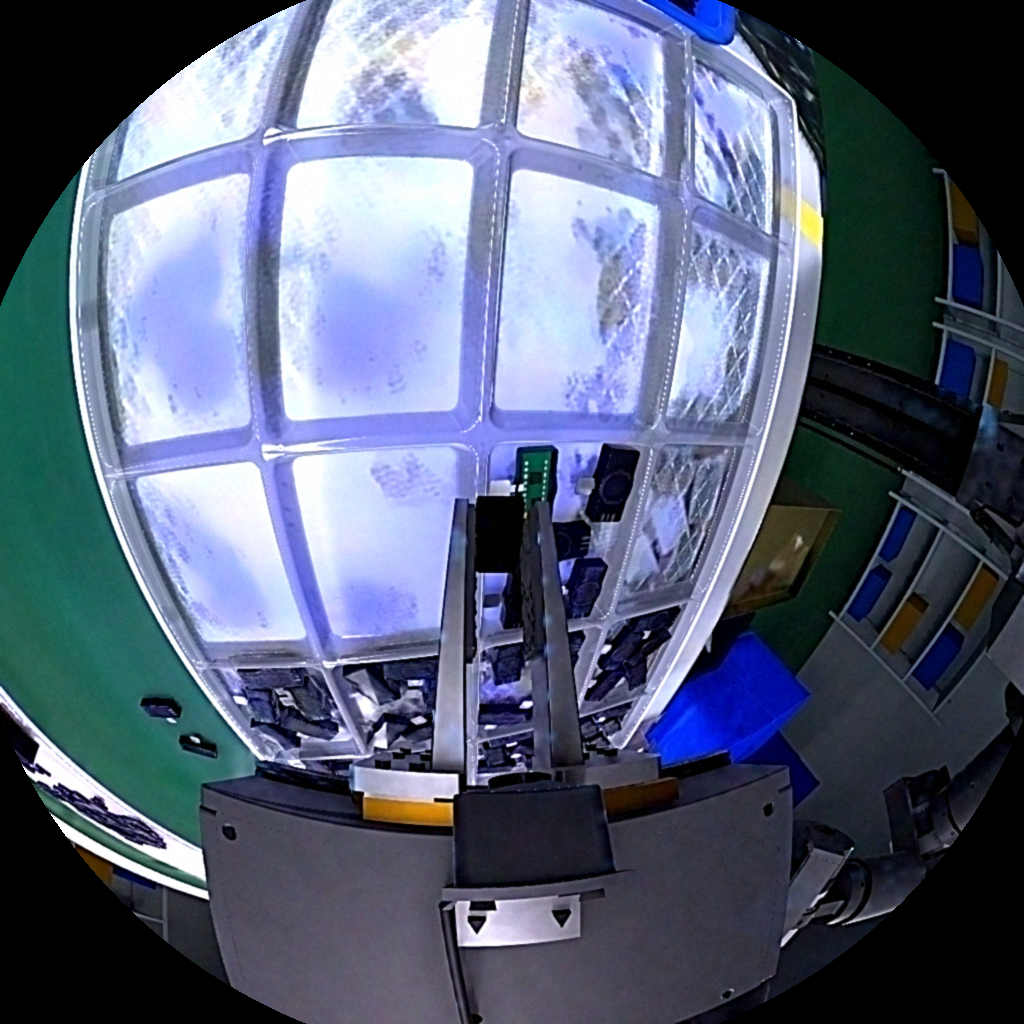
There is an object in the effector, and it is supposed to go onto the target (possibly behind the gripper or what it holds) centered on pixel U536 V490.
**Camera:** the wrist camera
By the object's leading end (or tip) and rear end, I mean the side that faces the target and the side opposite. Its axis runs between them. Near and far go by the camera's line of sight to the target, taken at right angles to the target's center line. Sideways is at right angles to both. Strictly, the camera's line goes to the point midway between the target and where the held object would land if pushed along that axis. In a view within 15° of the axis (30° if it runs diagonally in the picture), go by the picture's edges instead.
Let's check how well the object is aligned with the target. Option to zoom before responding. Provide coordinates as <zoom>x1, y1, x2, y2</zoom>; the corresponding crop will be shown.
<zoom>360, 390, 620, 650</zoom>
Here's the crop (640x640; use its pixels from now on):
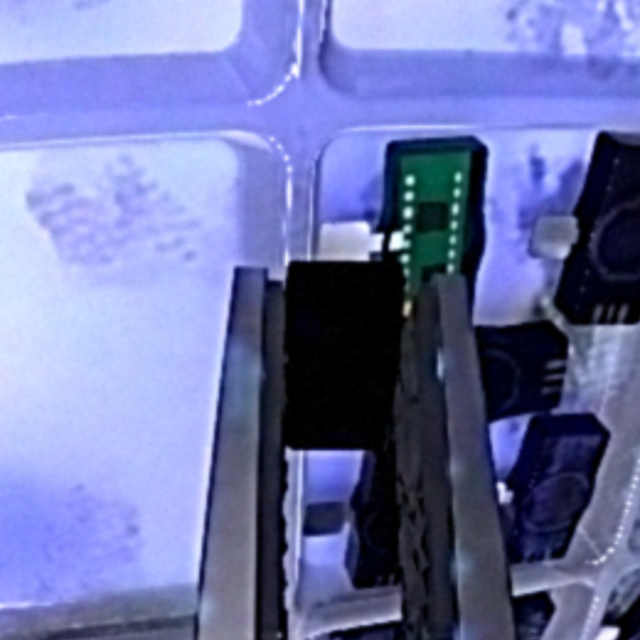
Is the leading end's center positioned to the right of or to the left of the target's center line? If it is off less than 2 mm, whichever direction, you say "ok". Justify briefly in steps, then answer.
Leading end at [340, 357], target at [435, 247]
Gap along the axis ≈ 17.1 mm
Pushed straight on, it lands at [310, 298]
Its miss has a component of 132.2 px to the left
Scale that way ≈ 6.56 px/mm
Offset = 132.2 / 6.56 = 20.2 mm
Answer: Left
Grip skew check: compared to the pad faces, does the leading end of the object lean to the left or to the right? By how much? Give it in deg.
Hard to tell from this view: probably between 4° left and 25° right. I'd look again from closer, or from another side.
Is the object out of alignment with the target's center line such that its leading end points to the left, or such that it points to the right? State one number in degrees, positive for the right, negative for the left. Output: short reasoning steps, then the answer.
Leading end at [340, 357]
10 mm back along its center line: [343, 410]
If it were straight, that would be at [361, 399]
The difference has a component of 21.5 px to the left
At about 7.77 px/mm, that's 21.5 / 7.77 = 2.8 mm
Its rear end leans asin(2.8 / 10) = 16° that way, so its leading end points to the right
Answer: 16
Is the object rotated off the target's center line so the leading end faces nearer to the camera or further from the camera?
Nearer
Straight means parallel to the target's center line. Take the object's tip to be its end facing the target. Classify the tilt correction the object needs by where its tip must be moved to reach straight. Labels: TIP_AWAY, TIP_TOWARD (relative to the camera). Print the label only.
TIP_AWAY
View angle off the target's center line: 33°
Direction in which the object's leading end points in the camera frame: [-0.06, -0.63, 0.77]
